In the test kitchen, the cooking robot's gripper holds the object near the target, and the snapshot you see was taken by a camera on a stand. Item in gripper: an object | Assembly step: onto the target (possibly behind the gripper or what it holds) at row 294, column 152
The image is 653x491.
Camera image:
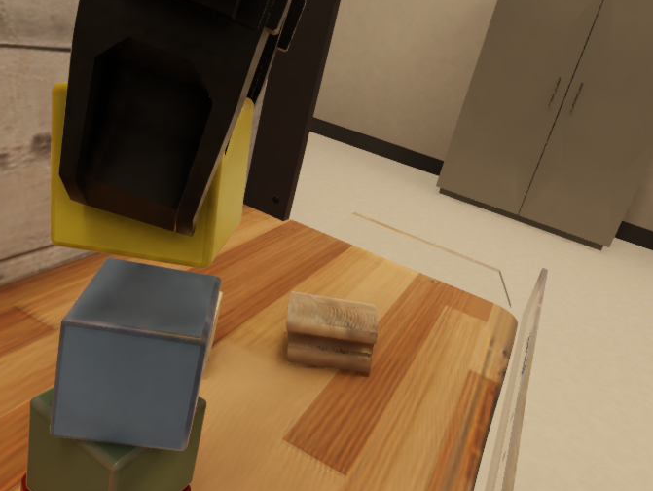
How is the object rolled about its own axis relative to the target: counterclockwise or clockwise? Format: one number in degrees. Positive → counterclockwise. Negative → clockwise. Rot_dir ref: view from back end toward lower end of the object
-7.9
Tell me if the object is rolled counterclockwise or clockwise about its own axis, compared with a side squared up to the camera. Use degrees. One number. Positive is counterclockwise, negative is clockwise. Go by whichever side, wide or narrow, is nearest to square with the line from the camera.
-18.7
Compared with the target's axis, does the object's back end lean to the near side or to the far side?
far side
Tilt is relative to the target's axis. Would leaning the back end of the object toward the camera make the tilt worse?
No
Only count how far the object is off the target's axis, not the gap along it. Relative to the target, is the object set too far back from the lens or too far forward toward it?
Too far forward toward the lens, 6.0 mm.
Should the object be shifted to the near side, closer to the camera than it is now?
No
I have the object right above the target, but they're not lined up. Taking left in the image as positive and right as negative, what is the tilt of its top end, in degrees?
4.1°
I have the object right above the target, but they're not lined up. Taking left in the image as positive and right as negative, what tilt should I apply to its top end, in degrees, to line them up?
-4.1°
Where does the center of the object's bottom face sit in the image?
(156, 234)
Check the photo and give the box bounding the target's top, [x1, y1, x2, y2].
[59, 255, 222, 342]
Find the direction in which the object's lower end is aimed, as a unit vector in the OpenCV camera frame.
[-0.15, 0.95, 0.28]
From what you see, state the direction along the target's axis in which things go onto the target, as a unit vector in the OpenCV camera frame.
[-0.24, 0.91, 0.33]
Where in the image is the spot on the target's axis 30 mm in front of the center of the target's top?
(170, 171)
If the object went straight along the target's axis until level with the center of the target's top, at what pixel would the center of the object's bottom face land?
(146, 308)
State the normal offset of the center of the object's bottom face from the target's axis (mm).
6.0 mm
